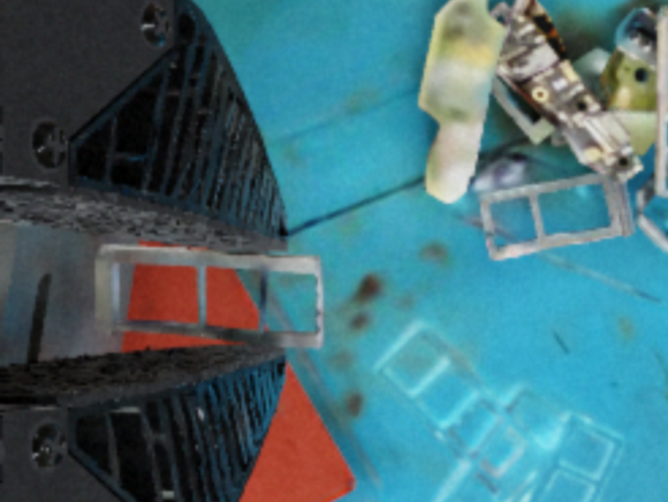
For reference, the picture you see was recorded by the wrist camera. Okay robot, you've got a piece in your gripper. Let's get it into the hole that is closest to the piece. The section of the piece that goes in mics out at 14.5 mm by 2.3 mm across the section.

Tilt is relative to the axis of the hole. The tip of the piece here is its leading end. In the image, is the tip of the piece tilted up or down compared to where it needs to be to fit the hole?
down
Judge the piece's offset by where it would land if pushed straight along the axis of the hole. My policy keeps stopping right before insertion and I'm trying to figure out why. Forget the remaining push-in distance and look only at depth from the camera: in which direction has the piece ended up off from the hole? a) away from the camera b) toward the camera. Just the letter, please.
a
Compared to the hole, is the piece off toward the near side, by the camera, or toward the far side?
Toward the far side, 7.5 mm.
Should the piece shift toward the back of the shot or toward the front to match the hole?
Toward the front
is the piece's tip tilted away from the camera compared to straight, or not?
yes
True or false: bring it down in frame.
True
